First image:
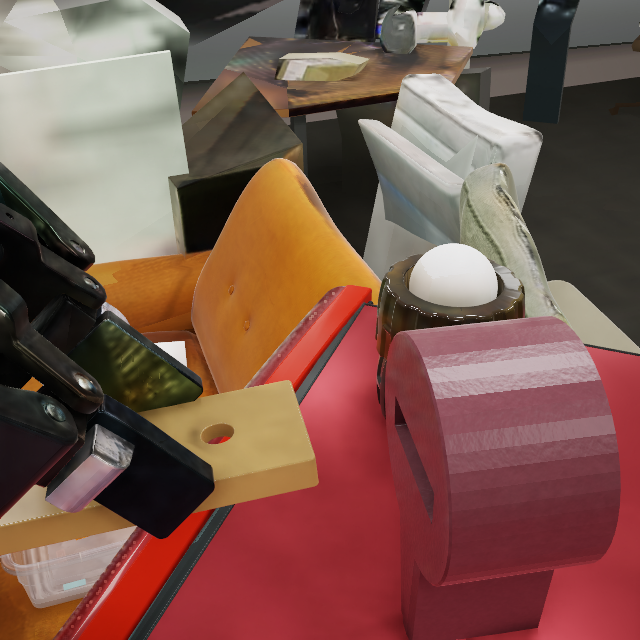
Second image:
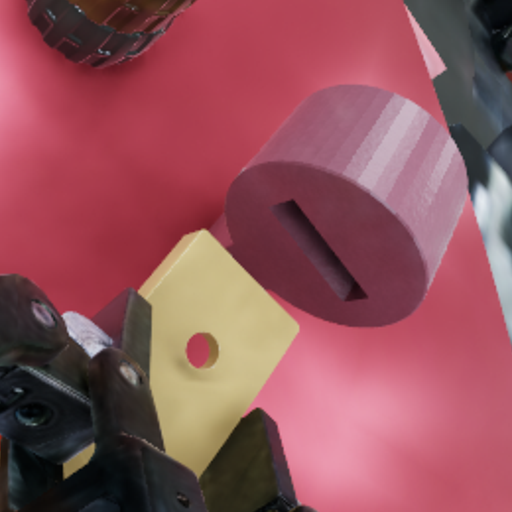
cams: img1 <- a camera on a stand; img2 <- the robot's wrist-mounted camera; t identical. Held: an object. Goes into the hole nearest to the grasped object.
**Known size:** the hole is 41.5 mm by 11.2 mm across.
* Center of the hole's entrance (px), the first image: (412, 456)
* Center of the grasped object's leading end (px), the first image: (304, 429)
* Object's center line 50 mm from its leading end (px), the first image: (129, 465)
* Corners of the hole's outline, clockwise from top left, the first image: (395, 395), (434, 493), (432, 525), (394, 425)
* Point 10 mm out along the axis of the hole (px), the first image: (377, 460)
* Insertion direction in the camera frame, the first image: [0.99, -0.10, 0.12]
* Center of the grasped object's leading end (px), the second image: (244, 281)
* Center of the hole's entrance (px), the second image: (319, 253)
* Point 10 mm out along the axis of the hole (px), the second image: (304, 276)
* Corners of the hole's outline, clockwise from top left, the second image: (268, 207), (293, 198), (369, 298), (343, 302)
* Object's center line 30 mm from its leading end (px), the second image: (180, 367)
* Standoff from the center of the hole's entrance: 28.0 mm
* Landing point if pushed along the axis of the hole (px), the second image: (293, 215)
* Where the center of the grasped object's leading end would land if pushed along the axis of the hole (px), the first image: (399, 417)

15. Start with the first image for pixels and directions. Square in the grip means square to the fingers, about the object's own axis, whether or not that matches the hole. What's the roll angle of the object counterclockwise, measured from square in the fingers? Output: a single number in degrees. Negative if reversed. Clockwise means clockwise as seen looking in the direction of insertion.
-1

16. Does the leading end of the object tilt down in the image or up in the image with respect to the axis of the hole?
Up

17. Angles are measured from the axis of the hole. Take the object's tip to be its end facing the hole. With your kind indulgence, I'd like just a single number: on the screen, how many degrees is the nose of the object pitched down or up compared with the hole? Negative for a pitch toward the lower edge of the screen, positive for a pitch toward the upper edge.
+5°

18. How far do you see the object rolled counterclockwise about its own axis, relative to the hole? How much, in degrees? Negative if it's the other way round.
3

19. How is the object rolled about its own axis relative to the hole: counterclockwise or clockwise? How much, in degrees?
Counterclockwise, 3°

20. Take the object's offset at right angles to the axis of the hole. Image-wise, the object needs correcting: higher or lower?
Lower

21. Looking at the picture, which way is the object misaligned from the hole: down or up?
Up

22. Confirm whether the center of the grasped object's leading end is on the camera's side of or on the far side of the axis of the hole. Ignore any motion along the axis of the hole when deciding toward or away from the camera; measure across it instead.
Far side
